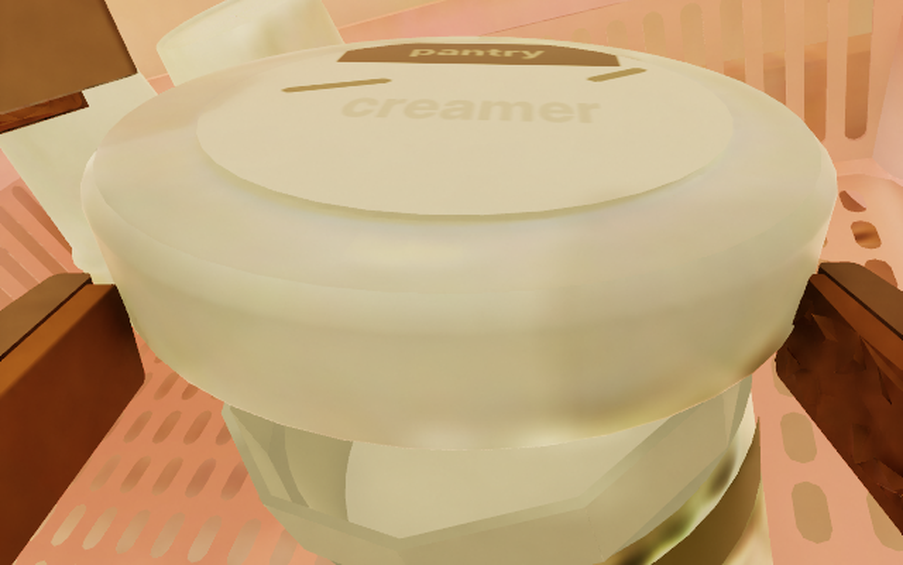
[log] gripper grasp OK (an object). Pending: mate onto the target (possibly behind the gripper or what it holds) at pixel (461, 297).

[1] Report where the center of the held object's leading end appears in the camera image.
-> (460, 219)
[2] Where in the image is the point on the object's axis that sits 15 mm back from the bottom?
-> (459, 117)
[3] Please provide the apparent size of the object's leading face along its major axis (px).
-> 679 px
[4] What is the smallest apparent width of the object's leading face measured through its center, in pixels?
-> 344 px
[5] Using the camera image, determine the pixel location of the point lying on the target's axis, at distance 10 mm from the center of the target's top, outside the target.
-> (441, 248)
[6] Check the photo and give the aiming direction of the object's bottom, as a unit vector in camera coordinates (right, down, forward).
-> [0.01, 0.84, 0.55]
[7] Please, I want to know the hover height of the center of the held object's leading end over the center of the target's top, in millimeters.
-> 13.6 mm
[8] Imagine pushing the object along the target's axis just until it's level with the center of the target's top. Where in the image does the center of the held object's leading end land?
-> (487, 289)
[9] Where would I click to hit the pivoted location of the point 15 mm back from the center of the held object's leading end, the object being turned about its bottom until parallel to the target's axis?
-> (425, 127)
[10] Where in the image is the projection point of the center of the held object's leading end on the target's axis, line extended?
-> (433, 228)
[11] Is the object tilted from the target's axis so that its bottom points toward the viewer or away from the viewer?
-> Toward
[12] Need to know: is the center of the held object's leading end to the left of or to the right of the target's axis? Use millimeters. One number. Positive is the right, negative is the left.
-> 4.1
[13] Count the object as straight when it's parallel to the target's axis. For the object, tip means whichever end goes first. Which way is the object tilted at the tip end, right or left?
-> Left
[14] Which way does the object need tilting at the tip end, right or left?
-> Right
